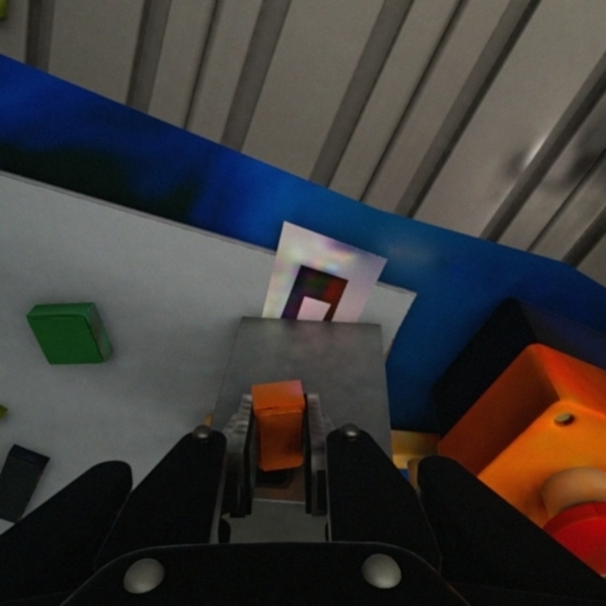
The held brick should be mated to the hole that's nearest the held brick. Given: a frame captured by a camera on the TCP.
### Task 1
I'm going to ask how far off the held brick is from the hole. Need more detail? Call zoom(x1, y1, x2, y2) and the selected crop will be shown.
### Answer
zoom(210, 320, 380, 490)
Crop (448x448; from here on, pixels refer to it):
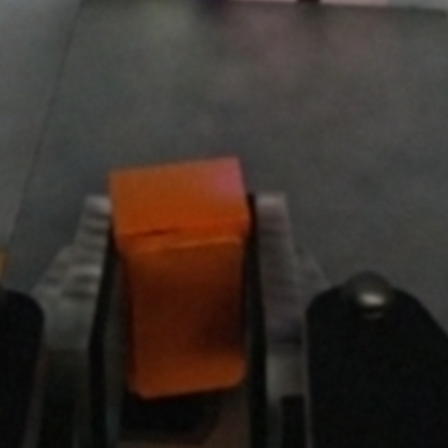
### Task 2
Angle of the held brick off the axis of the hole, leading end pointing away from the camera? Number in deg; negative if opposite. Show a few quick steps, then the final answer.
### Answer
If it were straight, the held brick would be seen about 38° from end-on
It's seen about 34° from end-on
Its tail end leans 38 - 34 = 4° toward the camera, so its leading end points away from the camera
=> 4
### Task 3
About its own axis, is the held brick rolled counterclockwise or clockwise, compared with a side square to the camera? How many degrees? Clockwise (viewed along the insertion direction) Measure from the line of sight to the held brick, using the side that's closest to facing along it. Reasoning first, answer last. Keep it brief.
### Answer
Across its leading end, its midline runs from (125, 368) to (243, 351)
Square to the camera, that would run from (125, 363) to (244, 356)
So it's rolled about 6° counterclockwise
=> Counterclockwise, 6 degrees
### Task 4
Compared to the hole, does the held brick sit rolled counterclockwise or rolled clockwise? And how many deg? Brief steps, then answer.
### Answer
Across its leading end, its midline runs from (125, 368) to (243, 351)
Matched to the hole, that would run from (125, 355) to (243, 364)
So it's rolled about 14° counterclockwise
=> Counterclockwise, 14 degrees
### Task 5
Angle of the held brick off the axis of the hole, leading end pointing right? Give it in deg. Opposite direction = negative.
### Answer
1
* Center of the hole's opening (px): (129, 374)
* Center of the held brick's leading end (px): (184, 360)
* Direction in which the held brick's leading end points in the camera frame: [-0.01, 0.78, 0.62]
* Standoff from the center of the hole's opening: 2.9 mm
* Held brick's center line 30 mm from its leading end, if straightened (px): (181, 197)
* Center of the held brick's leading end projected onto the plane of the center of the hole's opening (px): (185, 374)
